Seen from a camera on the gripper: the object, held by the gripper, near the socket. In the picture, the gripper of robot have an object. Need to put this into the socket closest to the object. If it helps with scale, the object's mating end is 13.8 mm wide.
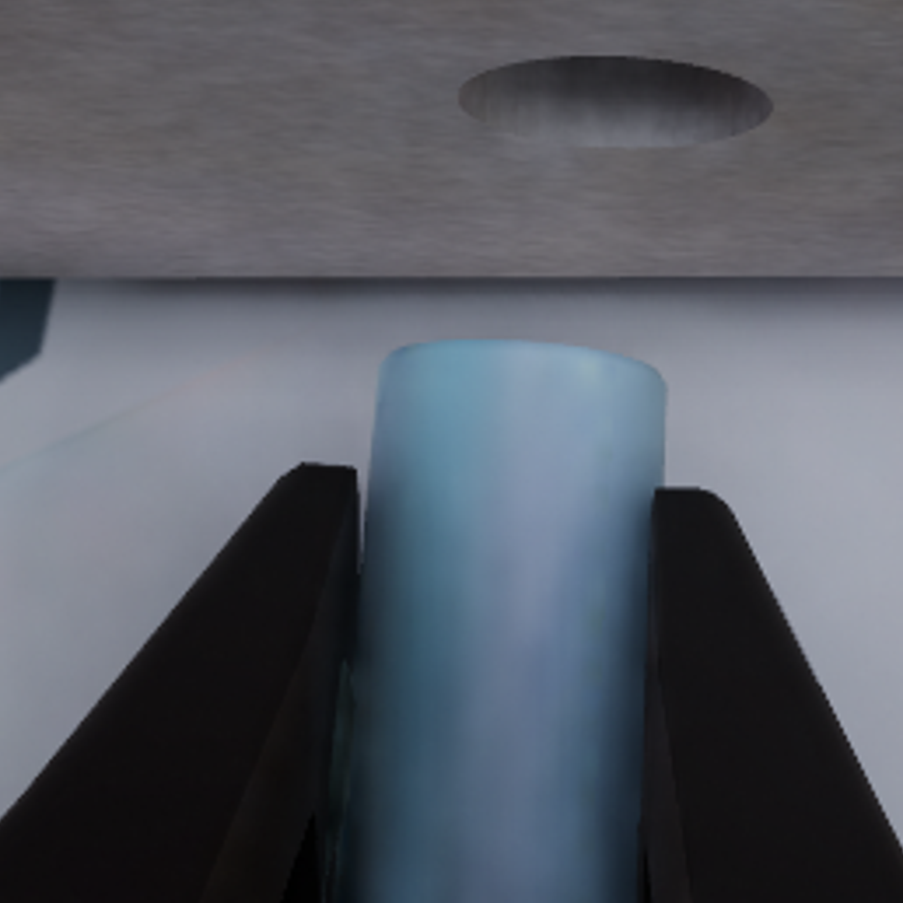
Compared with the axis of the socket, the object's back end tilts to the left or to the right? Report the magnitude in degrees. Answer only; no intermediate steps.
1° left

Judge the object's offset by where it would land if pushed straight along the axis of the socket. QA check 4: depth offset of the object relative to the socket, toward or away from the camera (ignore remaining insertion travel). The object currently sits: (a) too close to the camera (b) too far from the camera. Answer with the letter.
b

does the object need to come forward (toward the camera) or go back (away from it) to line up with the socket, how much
forward, 5.9 mm

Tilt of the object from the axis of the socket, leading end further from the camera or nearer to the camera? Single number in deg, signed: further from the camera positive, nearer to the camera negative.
0

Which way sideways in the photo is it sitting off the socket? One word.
left

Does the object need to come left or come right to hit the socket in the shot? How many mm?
Right, 3.9 mm

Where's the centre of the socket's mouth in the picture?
(614, 104)

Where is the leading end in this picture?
(522, 367)

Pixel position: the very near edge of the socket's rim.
(618, 56)

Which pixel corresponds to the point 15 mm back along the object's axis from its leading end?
(502, 702)

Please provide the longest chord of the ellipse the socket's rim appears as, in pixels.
315

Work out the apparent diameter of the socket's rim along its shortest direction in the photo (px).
92

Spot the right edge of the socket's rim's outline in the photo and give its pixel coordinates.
(772, 111)

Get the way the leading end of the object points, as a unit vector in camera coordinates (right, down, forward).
[0.06, -0.92, 0.39]

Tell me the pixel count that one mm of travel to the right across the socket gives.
21.2

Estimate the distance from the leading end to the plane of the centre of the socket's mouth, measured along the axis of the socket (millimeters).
11.3
